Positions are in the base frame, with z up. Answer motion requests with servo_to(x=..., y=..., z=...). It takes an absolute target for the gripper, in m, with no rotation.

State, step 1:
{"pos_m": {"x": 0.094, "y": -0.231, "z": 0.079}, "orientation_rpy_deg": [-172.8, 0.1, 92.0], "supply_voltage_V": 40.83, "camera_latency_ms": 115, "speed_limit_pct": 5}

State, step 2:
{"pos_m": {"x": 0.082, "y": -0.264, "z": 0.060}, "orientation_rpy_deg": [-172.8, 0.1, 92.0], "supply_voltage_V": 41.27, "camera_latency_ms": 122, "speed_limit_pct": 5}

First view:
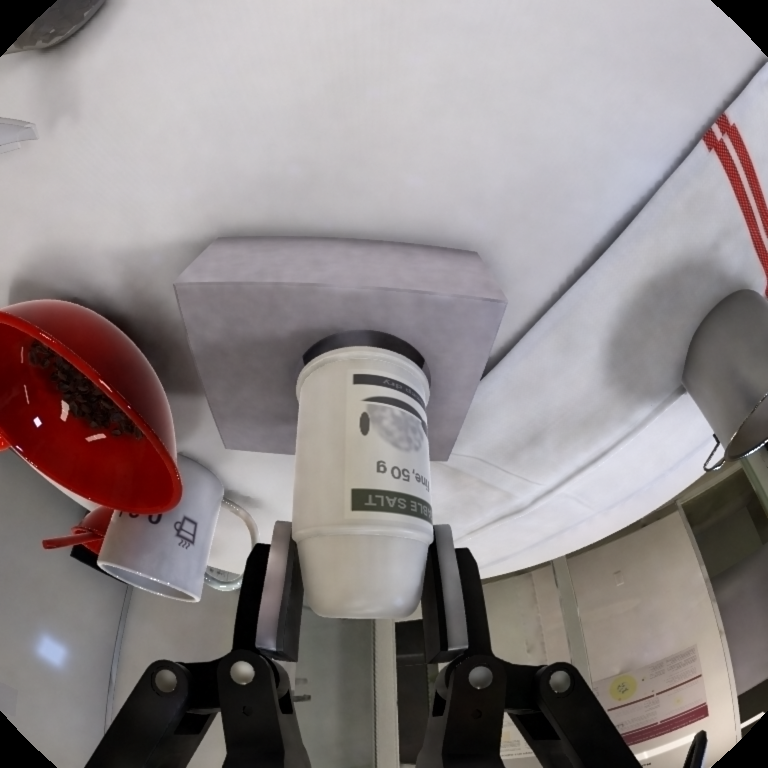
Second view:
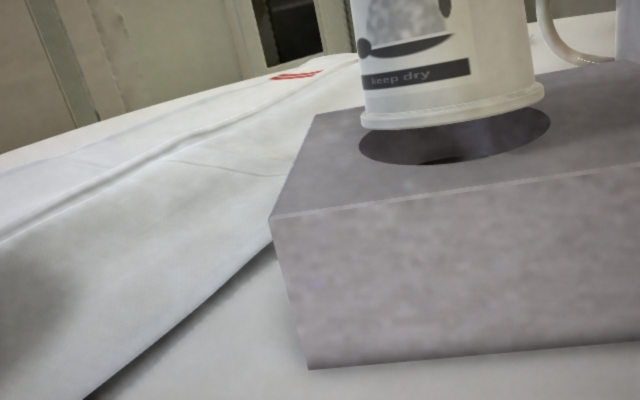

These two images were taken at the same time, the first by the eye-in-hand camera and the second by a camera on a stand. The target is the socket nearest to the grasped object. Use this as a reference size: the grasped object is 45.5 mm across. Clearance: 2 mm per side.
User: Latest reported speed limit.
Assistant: 5%
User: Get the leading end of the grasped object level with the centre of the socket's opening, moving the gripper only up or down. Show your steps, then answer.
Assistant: Now at {"x": 0.082, "y": -0.264, "z": 0.060}
Move by {"x": 0.000, "y": 0.000, "z": -0.006}
x: 0.082 + 0.000 = 0.082
y: -0.264 + 0.000 = -0.264
z: 0.060 - 0.006 = 0.054
Answer: servo_to(x=0.082, y=-0.264, z=0.054)
